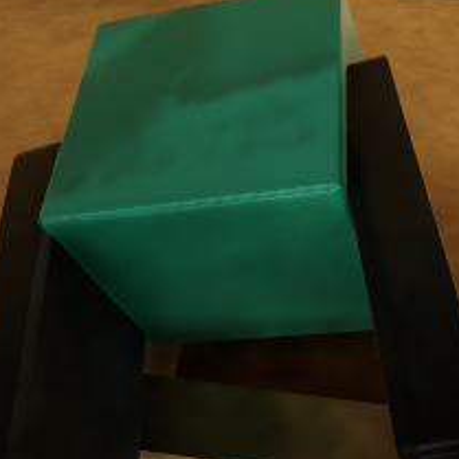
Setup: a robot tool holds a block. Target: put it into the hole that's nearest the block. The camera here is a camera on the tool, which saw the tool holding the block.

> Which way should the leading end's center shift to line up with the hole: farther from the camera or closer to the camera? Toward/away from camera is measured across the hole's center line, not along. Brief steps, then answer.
Leading end at [275, 233], hole at [283, 291]
Gap along the axis ≈ 7.2 mm
Pushed straight in, it lands at [276, 273]
Its miss has a component of 17.7 px farther from the camera
Scale that way ≈ 6.01 px/mm
Offset = 17.7 / 6.01 = 2.9 mm
=> closer
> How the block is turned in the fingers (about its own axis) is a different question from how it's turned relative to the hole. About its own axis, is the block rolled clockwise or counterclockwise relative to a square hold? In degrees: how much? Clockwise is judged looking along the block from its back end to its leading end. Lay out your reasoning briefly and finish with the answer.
Across its leading end, its midline runs from [167, 244] to [392, 221]
Square in the fingers, that would run from [166, 258] to [390, 207]
So it's rolled about 8° clockwise
=> 8° clockwise
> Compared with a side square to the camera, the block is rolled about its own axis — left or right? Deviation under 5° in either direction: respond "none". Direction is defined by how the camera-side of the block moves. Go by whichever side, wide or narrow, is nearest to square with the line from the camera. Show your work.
Across its leading end, its midline runs from [167, 244] to [392, 221]
Square to the camera, that would run from [172, 291] to [376, 176]
So it's rolled about 28° left
=> left
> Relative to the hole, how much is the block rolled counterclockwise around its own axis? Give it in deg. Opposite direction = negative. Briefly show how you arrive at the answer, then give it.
Across its leading end, its midline runs from [167, 244] to [392, 221]
Matched to the hole, that would run from [168, 239] to [392, 227]
So it's rolled about 3° counterclockwise
=> +3
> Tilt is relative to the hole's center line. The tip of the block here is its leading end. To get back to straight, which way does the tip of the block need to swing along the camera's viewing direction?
Toward the camera
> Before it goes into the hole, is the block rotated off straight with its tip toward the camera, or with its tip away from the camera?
It's rotated with its tip away from the camera.
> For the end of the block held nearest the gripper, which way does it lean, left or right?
left
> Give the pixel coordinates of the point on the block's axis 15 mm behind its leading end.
[237, 163]
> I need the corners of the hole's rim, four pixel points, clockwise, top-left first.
[193, 204], [405, 224], [403, 407], [135, 372]
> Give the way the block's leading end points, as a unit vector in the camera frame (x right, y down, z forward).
[0.30, 0.66, 0.69]
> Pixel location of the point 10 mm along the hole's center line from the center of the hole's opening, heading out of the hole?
[282, 234]
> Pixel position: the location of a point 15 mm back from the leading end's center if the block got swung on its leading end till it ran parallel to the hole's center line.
[273, 137]
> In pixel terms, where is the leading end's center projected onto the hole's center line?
[282, 250]
